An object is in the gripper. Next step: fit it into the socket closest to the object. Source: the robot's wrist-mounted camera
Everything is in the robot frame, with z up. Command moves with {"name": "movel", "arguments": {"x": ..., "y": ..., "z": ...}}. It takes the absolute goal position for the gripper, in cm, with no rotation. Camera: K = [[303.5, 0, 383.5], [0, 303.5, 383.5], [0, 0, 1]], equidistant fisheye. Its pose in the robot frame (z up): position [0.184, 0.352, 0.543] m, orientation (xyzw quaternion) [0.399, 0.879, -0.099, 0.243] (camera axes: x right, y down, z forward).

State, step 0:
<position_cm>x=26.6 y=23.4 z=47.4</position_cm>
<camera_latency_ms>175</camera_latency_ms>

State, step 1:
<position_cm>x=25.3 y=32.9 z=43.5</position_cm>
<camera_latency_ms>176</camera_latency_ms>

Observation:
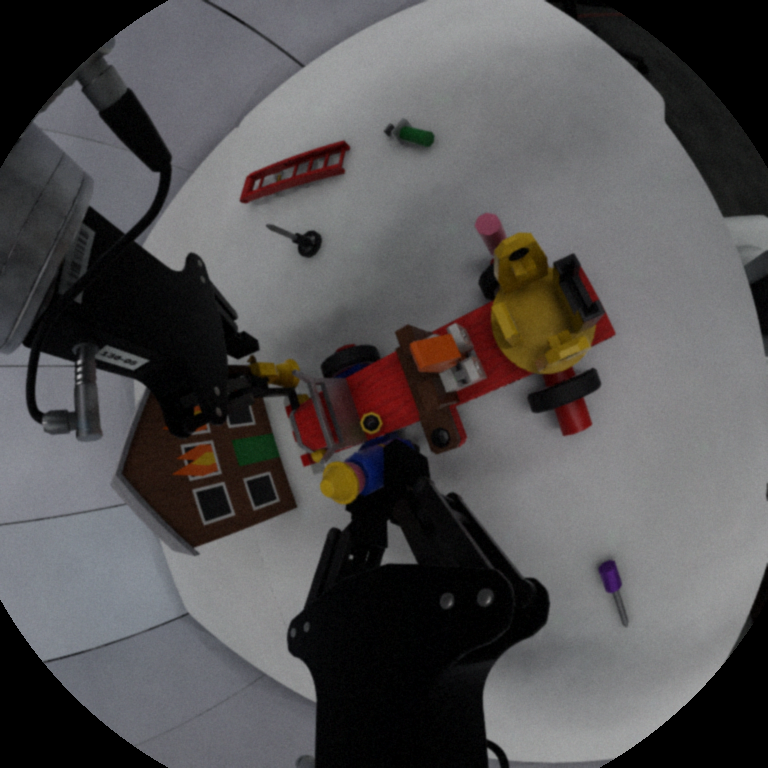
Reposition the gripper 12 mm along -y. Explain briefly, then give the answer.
Now at x=25.3 y=32.9 z=43.5
Move by x=0.0 y=-1.2 z=0.0
x: 25.3 + 0.0 = 25.3
y: 32.9 - 1.2 = 31.7
z: 43.5 + 0.0 = 43.5
Final answer: {"name": "movel", "arguments": {"x": 25.3, "y": 31.7, "z": 43.5}}
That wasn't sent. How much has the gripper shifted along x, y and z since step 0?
x=-1.3 y=9.5 z=-3.9
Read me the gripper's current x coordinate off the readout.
25.3
